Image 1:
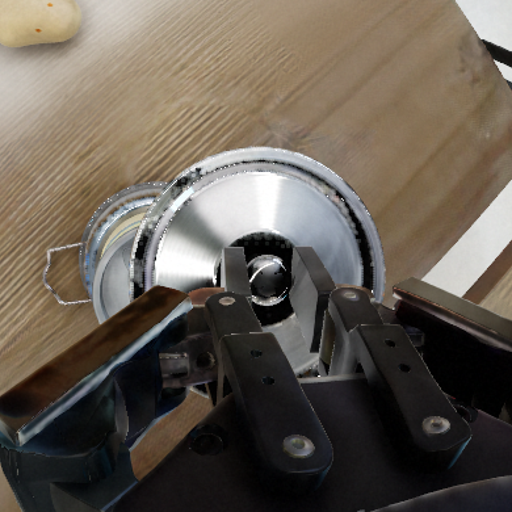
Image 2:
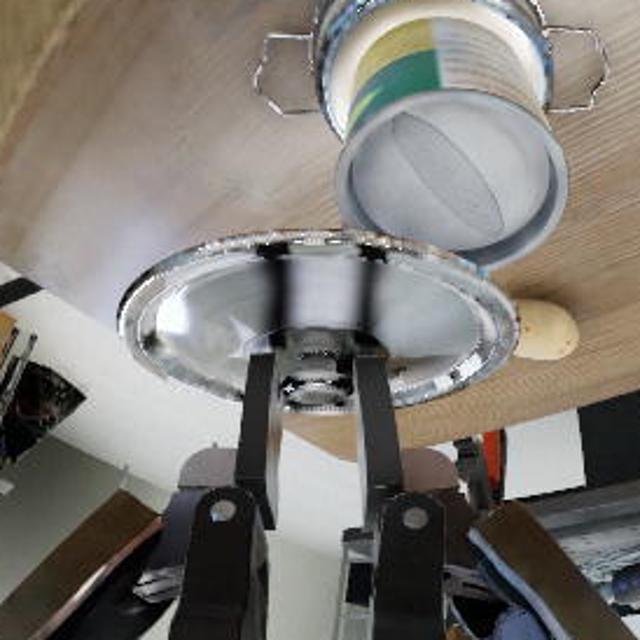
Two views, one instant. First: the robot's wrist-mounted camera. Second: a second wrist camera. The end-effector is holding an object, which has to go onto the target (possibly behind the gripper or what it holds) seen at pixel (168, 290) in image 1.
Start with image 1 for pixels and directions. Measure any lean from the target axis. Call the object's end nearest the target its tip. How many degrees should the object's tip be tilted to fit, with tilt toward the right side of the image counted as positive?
-5°

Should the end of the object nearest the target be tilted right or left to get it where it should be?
left

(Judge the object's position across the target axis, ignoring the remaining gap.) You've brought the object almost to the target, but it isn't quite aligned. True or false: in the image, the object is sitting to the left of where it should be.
False

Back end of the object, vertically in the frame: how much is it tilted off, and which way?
10°, up

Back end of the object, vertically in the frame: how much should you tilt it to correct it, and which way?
10°, down

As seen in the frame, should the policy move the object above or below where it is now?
Below

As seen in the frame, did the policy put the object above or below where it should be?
Above
